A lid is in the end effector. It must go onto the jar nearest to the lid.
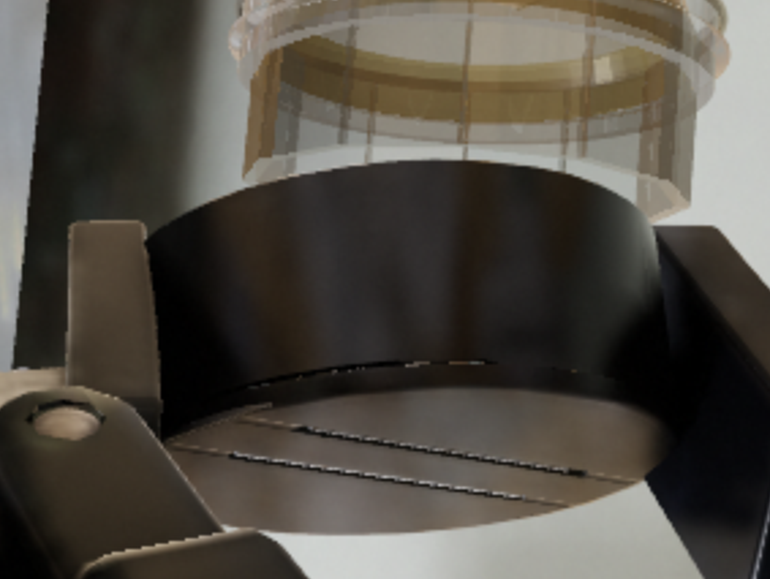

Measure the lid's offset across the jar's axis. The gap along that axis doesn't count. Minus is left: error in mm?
-6.9 mm
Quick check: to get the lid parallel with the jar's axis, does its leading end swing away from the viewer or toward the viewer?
Toward
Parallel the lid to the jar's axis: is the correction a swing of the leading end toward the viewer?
Yes
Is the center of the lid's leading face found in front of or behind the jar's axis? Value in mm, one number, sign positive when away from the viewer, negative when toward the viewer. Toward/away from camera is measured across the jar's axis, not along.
-9.0
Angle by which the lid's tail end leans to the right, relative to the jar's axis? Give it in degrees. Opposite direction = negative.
9
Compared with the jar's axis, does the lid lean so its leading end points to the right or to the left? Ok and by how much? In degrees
9° left
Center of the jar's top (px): (459, 194)
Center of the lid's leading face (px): (381, 273)
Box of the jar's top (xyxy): [244, 144, 689, 236]
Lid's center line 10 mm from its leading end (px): (389, 372)
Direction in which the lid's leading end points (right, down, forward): [-0.01, -0.93, 0.36]
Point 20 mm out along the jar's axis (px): (443, 391)
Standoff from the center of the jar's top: 10.1 mm
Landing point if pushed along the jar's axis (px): (389, 170)
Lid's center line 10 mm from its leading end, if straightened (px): (372, 377)
